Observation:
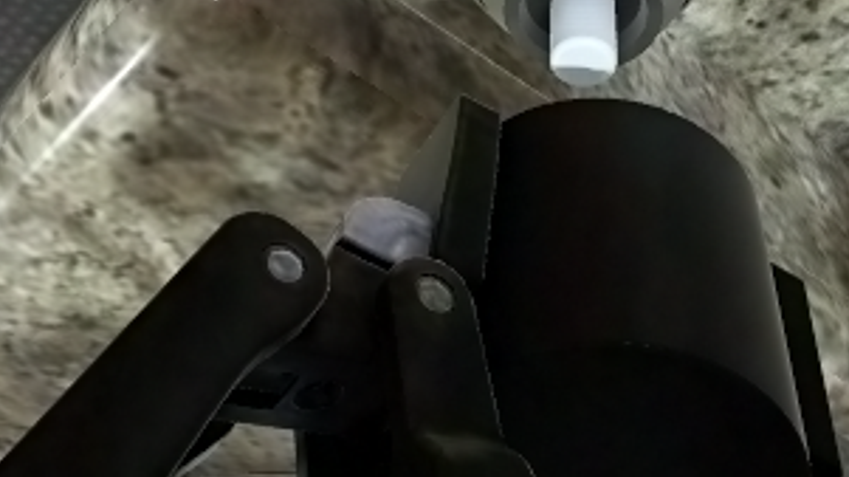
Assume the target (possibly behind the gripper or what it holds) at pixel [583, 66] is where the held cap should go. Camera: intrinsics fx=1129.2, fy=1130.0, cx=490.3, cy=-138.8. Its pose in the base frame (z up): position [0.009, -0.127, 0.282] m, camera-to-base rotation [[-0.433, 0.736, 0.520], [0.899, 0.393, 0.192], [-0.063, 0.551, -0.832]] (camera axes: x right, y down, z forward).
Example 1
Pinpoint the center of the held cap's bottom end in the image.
(598, 227)
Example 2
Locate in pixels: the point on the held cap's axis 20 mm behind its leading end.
(600, 325)
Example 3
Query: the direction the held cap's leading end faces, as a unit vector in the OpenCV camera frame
[0.07, -0.42, 0.91]
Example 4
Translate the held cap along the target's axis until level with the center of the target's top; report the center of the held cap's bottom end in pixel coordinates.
(596, 105)
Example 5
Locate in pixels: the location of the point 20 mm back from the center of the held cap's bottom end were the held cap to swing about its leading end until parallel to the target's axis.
(600, 339)
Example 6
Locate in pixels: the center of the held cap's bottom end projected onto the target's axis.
(584, 186)
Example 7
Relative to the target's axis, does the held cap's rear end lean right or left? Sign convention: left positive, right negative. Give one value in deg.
0
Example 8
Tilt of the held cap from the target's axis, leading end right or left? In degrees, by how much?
0 degrees
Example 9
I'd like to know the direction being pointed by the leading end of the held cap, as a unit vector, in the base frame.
[0.13, 0.07, -0.99]
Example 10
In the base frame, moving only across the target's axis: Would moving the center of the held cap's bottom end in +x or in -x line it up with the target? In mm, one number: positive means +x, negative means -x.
-7.4
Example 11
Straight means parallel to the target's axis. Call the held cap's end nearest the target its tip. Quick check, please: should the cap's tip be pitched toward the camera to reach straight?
Yes
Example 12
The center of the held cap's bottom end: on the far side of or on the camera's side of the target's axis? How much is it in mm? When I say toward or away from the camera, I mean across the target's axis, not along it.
9.7 mm to the far side
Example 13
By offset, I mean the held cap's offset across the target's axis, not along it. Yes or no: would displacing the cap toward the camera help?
Yes
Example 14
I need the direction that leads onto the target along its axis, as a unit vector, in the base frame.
[0.00, 0.00, -1.00]
